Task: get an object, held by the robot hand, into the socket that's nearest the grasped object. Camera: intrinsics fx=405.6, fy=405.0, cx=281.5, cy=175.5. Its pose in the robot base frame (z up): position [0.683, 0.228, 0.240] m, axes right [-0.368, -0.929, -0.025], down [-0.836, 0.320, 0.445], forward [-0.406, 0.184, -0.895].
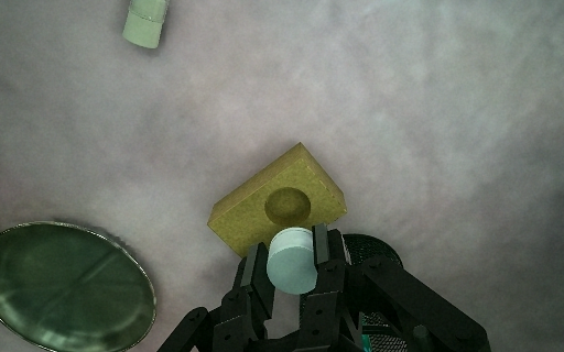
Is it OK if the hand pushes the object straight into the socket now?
No. Swing the object's rear end 3° right and 7° away from the camera, pivoting on its leading end. Shift the object 5.4 mm left. Then guide it straight in.
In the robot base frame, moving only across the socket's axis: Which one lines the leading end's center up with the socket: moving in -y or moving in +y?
+y
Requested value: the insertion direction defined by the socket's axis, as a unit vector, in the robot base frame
[0.00, 0.00, -1.00]
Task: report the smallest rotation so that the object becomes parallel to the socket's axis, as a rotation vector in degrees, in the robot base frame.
[0, -8, 0]
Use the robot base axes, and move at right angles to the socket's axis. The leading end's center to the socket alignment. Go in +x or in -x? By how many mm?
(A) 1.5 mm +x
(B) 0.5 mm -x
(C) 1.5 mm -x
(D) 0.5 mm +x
A
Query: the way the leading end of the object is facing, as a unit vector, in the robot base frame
[-0.14, 0.00, -0.99]
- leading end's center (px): x=296, y=251
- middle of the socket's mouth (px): x=287, y=207
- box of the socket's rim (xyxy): [264, 187, 310, 227]
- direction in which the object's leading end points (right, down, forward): [0.07, -0.33, 0.94]
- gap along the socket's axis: 47.3 mm
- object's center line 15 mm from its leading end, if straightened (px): x=296, y=269
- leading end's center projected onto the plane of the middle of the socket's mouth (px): x=295, y=207
